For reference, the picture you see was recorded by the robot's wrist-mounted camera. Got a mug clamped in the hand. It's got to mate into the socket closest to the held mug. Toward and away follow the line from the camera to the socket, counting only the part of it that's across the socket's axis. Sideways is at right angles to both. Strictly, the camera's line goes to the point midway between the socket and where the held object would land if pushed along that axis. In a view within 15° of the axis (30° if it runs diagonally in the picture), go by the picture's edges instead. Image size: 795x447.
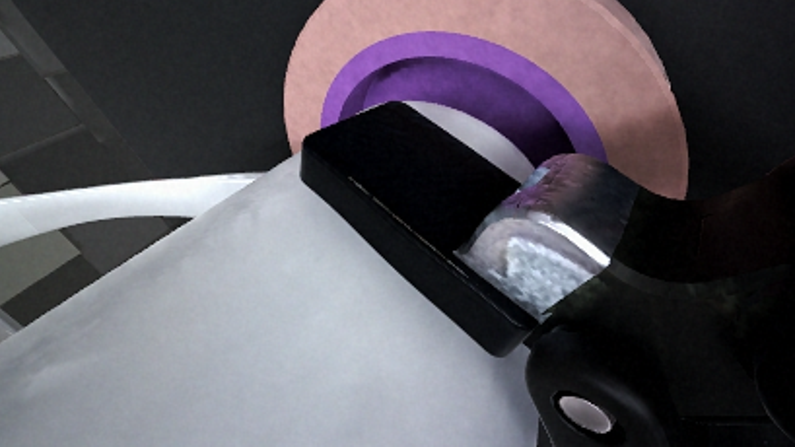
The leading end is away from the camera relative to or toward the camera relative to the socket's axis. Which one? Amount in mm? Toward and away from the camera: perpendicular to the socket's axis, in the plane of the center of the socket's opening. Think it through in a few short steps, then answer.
Leading end at [433, 203], socket at [444, 180]
Gap along the axis ≈ 1.7 mm
Pushed straight in, it lands at [435, 200]
Its miss has a component of 21.3 px away from the camera
Scale that way ≈ 2.42 px/mm
Offset = 21.3 / 2.42 = 8.8 mm
Answer: away, 8.8 mm
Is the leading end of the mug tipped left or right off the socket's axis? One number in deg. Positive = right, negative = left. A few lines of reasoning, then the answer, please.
Leading end at [433, 203]
50 mm back along its center line: [340, 351]
If it were straight, that would be at [344, 352]
The difference has a component of 3.6 px left
At about 4.9 px/mm, that's 3.6 / 4.9 = 0.7 mm
Its rear end leans asin(0.7 / 50) = 1° that way, so its leading end points right
Answer: 1
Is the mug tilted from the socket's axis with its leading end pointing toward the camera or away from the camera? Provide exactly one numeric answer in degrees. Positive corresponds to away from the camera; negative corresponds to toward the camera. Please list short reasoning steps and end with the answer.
If it were straight, the mug would be seen about 45° from end-on
It's seen about 46° from end-on
Its rear end leans 46 - 45 = 1° away from the camera, so its leading end points toward the camera
Answer: -1
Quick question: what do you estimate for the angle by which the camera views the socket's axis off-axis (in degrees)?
41°
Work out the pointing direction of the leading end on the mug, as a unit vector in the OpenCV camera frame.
[0.42, -0.53, 0.73]
